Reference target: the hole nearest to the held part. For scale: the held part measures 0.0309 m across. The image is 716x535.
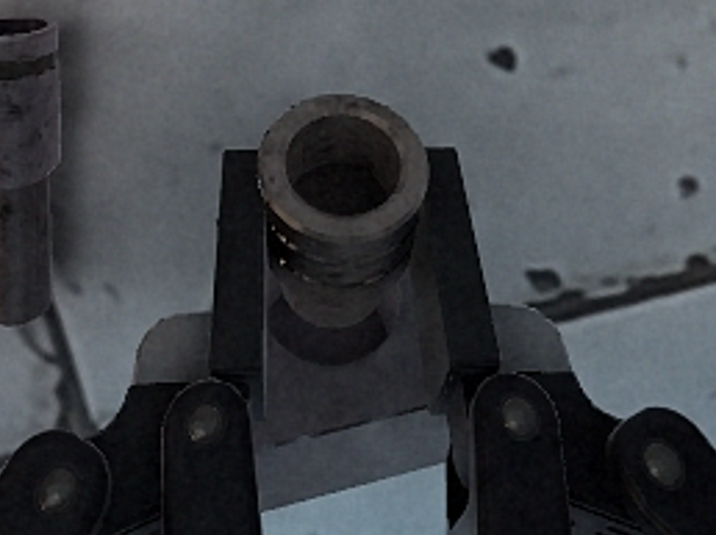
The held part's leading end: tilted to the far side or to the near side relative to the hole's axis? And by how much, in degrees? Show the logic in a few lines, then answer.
Leading end at (332, 274)
30 mm back along its center line: (339, 197)
If it were straight, that would be at (341, 190)
The difference has a component of 7.5 px to the near side
At about 4.53 px/mm, that's 7.5 / 4.53 = 1.7 mm
Its tail end leans asin(1.7 / 30) = 3° that way, so its leading end points to the far side
So: far side, 3°
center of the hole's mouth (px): (329, 288)
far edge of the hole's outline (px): (336, 224)
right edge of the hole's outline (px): (401, 298)
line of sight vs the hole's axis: 28°
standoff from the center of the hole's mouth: 6.0 mm
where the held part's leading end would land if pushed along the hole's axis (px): (330, 288)
